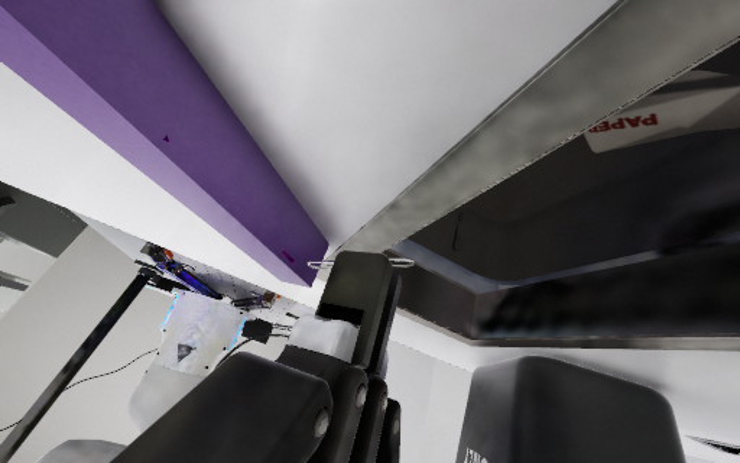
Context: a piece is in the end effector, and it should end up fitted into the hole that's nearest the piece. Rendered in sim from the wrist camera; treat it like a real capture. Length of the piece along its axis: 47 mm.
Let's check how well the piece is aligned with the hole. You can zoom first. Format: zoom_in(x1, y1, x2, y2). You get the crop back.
zoom_in(230, 170, 380, 320)
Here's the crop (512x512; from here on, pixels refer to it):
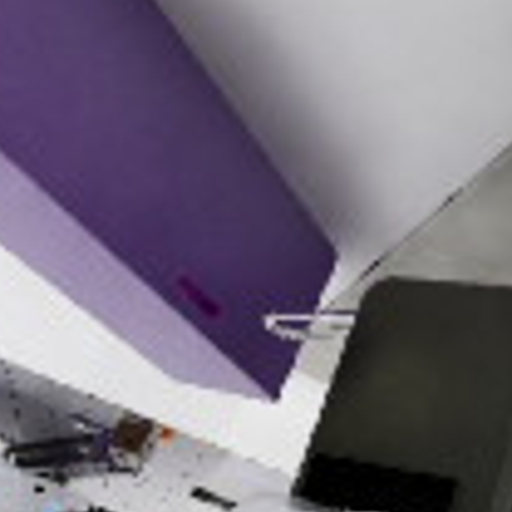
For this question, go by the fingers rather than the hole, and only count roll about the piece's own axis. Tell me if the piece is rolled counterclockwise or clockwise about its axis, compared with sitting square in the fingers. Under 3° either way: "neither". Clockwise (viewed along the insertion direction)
Counterclockwise
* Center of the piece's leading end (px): [268, 327]
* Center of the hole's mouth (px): [199, 298]
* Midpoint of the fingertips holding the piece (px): [481, 322]
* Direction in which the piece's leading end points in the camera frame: [-0.93, 0.06, 0.35]
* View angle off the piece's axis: 56°
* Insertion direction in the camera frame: [-0.92, -0.12, 0.36]
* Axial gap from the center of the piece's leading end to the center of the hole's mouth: 11.2 mm
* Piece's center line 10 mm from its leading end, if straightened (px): [336, 340]
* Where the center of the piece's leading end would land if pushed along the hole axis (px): [196, 313]
